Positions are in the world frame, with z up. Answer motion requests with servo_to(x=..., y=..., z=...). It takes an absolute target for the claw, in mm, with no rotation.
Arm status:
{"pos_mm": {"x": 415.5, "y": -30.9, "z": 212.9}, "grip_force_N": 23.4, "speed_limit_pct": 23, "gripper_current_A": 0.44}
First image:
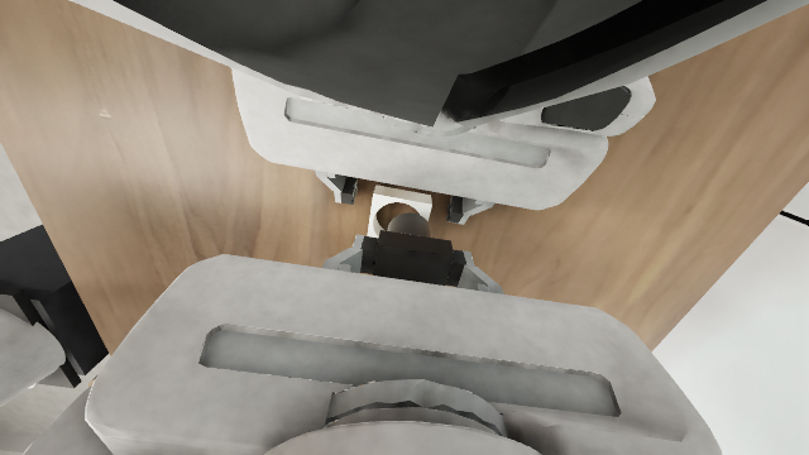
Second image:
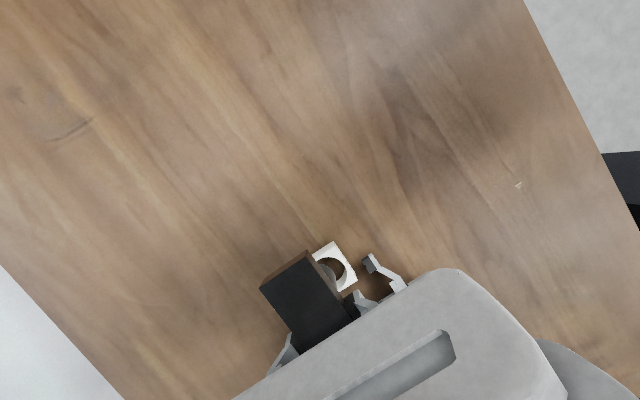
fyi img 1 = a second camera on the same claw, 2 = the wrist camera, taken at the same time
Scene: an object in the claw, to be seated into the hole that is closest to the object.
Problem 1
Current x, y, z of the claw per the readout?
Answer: {"x": 415.5, "y": -30.9, "z": 212.9}
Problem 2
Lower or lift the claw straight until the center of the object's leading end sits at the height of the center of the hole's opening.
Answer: servo_to(x=415.5, y=-30.9, z=209.6)
